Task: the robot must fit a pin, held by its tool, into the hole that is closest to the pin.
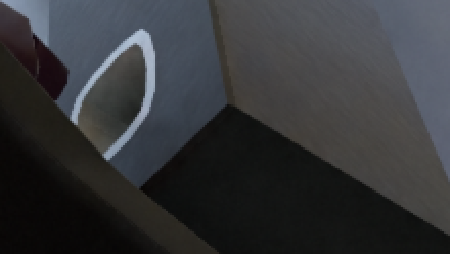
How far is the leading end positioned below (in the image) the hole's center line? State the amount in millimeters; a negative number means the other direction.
1.6
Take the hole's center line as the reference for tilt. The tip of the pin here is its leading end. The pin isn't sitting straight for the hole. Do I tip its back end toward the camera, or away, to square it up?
Away
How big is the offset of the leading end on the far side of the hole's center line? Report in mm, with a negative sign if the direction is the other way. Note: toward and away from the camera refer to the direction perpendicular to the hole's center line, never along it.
-2.4
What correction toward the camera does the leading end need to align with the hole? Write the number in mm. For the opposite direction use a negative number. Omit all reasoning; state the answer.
-2.4
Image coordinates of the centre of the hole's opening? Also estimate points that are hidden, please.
[109, 104]
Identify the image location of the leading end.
[48, 87]
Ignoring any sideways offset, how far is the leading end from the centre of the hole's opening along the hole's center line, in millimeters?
7.3 mm
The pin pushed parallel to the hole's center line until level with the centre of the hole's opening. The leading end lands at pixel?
[110, 123]
